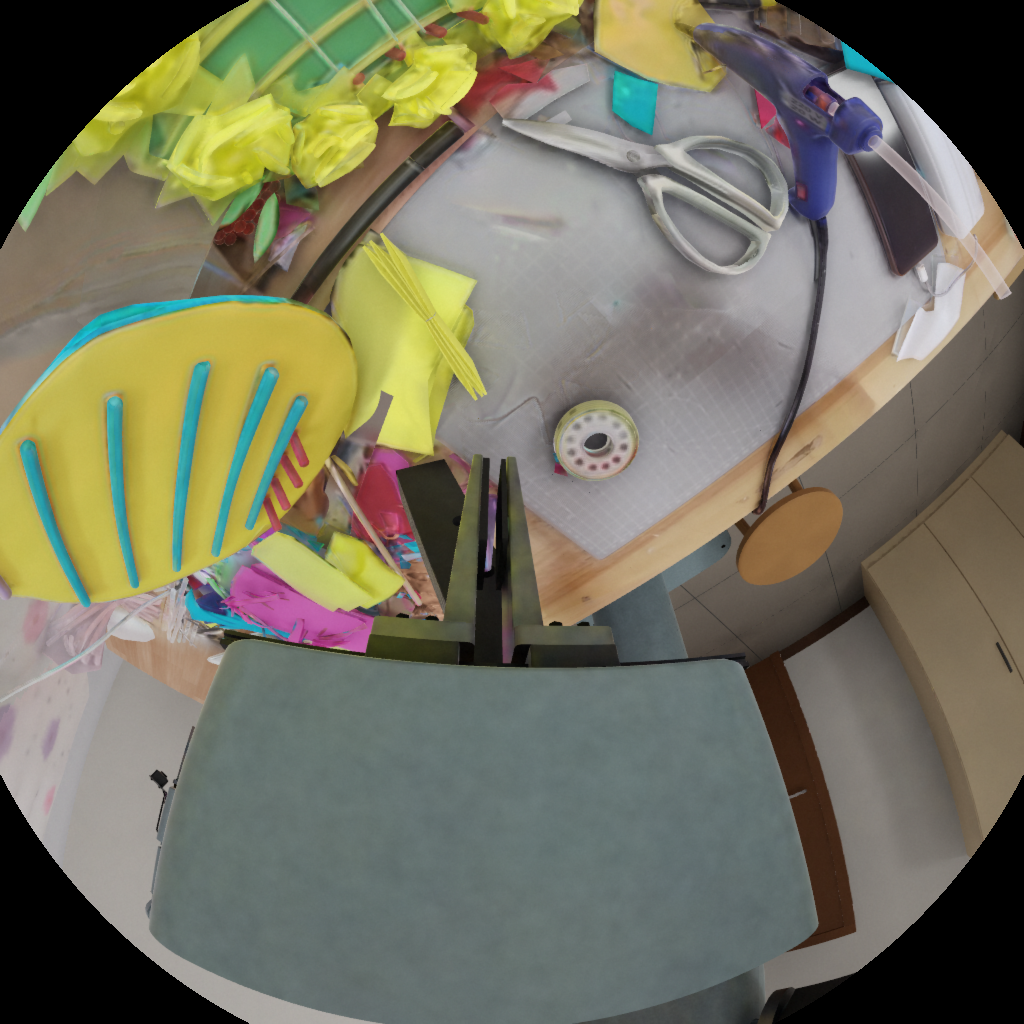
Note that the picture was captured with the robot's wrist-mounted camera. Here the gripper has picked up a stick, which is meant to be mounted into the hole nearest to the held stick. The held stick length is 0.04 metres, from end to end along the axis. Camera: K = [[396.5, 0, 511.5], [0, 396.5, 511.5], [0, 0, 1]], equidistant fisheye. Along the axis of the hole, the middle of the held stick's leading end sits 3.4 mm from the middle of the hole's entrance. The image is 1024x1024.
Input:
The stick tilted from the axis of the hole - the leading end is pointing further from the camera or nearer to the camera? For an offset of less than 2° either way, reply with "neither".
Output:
Nearer
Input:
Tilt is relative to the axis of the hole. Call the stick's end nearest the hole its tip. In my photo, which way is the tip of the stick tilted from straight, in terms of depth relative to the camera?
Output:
Toward the camera
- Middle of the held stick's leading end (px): (485, 568)
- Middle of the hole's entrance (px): (486, 570)
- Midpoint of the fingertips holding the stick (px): (492, 483)
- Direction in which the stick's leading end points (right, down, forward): [-0.10, 0.89, 0.45]
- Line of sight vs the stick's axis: 55°
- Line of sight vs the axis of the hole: 41°
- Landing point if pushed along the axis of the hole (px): (485, 573)
